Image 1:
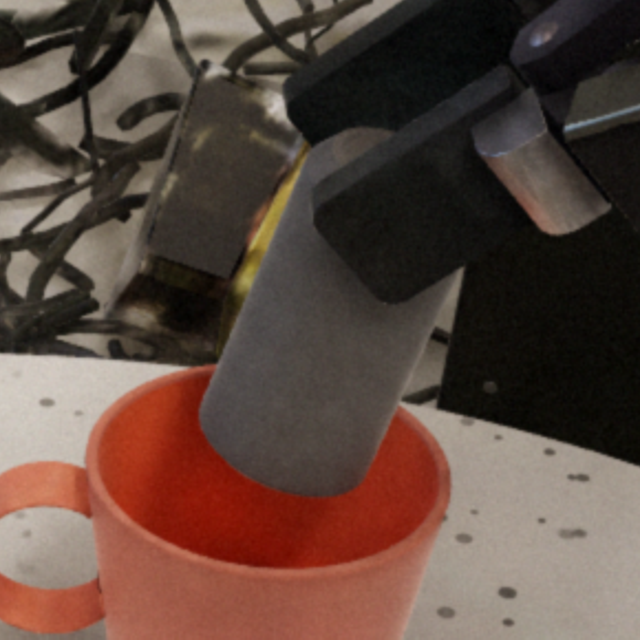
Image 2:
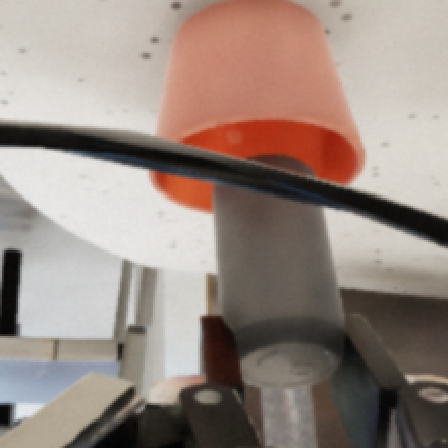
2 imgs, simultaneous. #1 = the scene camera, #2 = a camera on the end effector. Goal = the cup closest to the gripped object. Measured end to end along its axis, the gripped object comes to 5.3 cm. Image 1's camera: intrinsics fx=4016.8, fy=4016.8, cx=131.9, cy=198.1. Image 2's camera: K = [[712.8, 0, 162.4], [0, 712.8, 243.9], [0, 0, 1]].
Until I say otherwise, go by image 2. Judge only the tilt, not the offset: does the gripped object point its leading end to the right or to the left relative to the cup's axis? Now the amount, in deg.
3° left

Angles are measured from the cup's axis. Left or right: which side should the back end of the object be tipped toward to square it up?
Left

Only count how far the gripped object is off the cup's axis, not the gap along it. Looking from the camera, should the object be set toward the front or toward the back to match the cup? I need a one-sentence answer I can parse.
It should be set toward the back.

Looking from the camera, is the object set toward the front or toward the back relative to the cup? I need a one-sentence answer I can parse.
It is set toward the front.

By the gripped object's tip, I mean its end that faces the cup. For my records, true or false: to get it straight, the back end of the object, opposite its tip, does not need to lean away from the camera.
False

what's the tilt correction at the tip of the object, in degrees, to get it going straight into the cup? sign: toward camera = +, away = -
+15°
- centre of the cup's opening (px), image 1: (268, 463)
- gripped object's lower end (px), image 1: (279, 449)
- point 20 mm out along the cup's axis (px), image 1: (279, 357)
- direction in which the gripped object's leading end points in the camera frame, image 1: [-0.33, 0.81, 0.48]
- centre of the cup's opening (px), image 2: (255, 173)
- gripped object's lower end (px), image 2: (264, 186)
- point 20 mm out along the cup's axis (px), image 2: (259, 243)
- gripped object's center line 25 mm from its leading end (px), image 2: (274, 262)
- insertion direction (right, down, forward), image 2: [-0.01, -0.93, 0.37]
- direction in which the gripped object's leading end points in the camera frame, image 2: [-0.01, -0.80, 0.60]
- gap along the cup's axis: 4.2 mm
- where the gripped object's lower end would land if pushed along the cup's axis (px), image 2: (263, 171)
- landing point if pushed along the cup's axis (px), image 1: (276, 471)

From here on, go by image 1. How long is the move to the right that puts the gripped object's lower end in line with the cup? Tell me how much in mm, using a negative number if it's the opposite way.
-1.4
